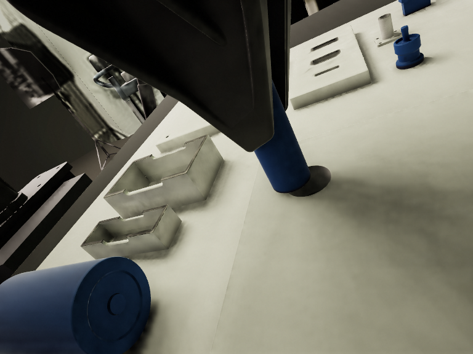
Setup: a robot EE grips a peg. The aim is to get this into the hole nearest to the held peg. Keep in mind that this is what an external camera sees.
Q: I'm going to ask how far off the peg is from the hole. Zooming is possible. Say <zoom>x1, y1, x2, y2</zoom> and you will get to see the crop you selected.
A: <zoom>240, 90, 370, 220</zoom>
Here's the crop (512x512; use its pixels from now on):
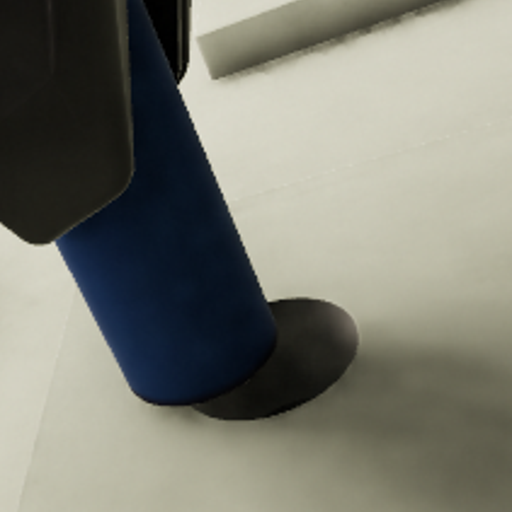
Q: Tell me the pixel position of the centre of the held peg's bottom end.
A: (202, 356)
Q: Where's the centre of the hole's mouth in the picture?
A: (266, 355)
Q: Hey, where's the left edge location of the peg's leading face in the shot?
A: (129, 387)
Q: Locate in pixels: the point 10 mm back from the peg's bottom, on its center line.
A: (166, 278)
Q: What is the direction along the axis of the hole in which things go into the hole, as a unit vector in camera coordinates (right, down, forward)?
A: [0.45, 0.74, 0.50]
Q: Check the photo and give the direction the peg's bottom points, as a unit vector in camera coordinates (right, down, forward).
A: [0.44, 0.75, 0.49]
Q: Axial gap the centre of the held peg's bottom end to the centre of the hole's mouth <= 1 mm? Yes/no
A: Yes
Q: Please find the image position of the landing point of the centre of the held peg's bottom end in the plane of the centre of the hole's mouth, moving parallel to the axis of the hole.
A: (203, 359)
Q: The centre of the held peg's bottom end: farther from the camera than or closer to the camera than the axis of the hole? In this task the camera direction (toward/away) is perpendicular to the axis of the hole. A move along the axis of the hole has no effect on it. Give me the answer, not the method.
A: Farther
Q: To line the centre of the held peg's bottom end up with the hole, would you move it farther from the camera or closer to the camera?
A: Closer
